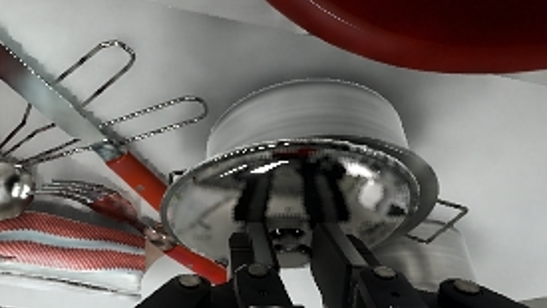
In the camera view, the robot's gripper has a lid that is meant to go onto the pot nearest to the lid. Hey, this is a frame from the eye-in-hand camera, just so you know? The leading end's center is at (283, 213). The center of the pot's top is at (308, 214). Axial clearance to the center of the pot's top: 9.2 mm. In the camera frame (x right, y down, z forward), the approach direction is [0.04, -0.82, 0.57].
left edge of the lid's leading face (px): (164, 224)
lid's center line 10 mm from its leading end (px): (285, 236)
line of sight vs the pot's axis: 61°
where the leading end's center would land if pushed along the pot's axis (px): (281, 193)

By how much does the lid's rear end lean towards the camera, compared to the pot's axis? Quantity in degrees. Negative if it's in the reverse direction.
-1

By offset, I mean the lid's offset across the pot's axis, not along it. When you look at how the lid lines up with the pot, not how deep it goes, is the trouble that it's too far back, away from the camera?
No

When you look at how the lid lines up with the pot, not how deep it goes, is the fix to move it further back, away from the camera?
Yes
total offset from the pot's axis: 21.6 mm
